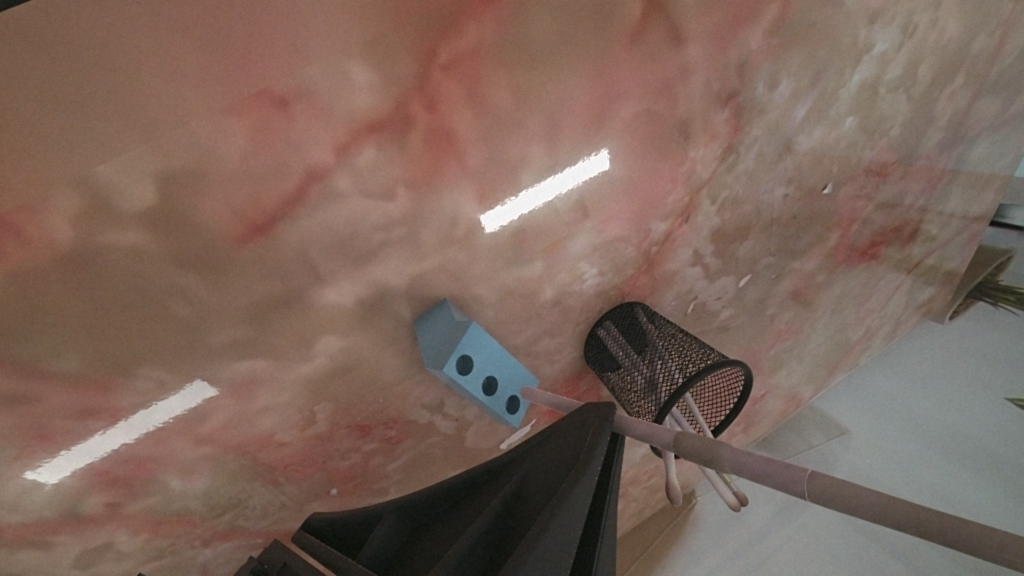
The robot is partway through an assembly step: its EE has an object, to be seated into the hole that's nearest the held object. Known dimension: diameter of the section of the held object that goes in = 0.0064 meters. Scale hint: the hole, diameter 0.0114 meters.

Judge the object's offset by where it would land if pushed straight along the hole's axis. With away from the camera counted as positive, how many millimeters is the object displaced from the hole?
-4.4 mm
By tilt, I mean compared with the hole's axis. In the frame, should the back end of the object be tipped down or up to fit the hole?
up
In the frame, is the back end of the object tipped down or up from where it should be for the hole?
down
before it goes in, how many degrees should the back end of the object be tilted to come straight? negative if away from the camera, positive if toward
-4.3°
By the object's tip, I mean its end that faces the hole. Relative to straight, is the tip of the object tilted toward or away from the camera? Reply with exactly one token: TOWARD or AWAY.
AWAY
